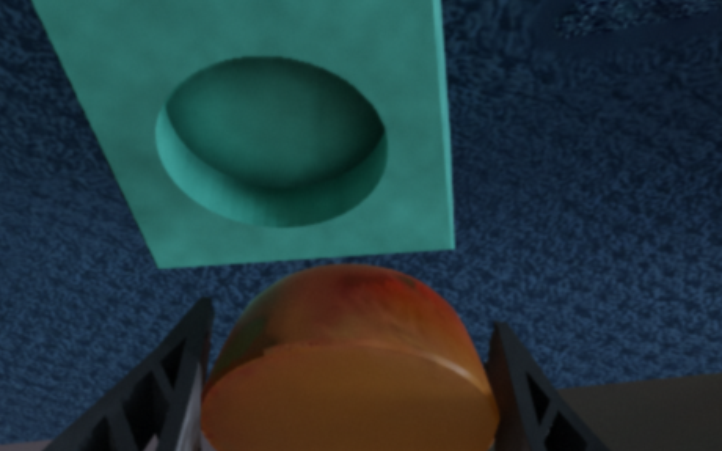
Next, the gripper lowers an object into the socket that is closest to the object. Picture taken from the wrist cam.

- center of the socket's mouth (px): (272, 150)
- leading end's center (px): (351, 329)
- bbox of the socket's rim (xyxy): [156, 56, 387, 227]
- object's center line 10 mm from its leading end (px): (348, 388)
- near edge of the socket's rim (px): (274, 56)
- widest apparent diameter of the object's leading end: 219 px
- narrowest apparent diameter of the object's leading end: 130 px
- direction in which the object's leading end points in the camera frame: [0.04, -0.82, 0.57]
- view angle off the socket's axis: 44.6°
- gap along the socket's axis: 37 mm
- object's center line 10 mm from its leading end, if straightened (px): (348, 389)
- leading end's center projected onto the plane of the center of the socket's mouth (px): (357, 145)

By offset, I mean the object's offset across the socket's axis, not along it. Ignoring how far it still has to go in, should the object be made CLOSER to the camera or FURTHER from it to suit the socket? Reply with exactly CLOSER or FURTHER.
FURTHER
